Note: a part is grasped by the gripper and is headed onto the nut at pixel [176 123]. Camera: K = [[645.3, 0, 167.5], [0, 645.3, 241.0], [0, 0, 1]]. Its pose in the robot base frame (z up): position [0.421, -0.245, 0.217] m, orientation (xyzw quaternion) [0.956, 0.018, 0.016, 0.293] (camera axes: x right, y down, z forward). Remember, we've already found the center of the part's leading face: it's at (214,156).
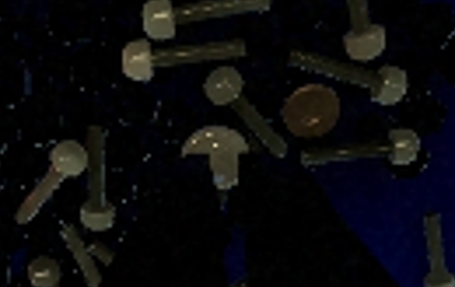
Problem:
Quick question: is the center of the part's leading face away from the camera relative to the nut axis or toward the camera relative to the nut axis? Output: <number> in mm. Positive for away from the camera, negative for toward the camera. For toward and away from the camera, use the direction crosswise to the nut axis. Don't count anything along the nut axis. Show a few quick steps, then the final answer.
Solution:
Leading end at (214,156), nut at (176,123)
Gap along the axis ≈ 7.8 mm
Pushed straight on, it lands at (211,136)
Its miss has a component of 18.5 px away from the camera
Scale that way ≈ 5.11 px/mm
Offset = 18.5 / 5.11 = 3.6 mm
Answer: 3.6
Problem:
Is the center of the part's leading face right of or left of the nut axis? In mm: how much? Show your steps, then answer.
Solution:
Leading end at (214,156), nut at (176,123)
Gap along the axis ≈ 7.8 mm
Pushed straight on, it lands at (211,136)
Its miss has a component of 32.4 px right
Scale that way ≈ 5.55 px/mm
Offset = 32.4 / 5.55 = 5.8 mm
Answer: Right, 5.8 mm
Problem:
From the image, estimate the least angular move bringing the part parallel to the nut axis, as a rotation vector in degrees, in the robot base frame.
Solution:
[-2, 0, 0]
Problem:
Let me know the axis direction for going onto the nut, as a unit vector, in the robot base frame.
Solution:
[0.00, 0.00, -1.00]
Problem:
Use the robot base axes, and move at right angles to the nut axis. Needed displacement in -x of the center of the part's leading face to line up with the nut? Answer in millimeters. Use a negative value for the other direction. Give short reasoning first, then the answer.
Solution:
Move right ≈ -5.8 mm, along [0.98, 0.18, 0.00]
Move away from the camera ≈ -3.6 mm, along [0.18, -0.98, 0.00]
x: -5.8 × 0.98 + -3.6 × 0.18 = -6.3 mm
Answer: 6.3
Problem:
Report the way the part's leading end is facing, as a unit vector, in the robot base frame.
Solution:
[0.00, 0.03, -1.00]
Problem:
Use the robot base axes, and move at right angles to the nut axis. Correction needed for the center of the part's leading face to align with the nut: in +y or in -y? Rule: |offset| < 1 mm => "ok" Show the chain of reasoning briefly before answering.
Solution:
Move right ≈ -5.8 mm, along [0.98, 0.18, 0.00]
Move away from the camera ≈ -3.6 mm, along [0.18, -0.98, 0.00]
y: -5.8 × 0.18 + -3.6 × -0.98 = 2.5 mm
Answer: +y
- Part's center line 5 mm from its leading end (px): (216,170)
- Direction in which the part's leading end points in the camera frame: [-0.02, -0.59, 0.81]
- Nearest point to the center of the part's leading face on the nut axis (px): (178,141)
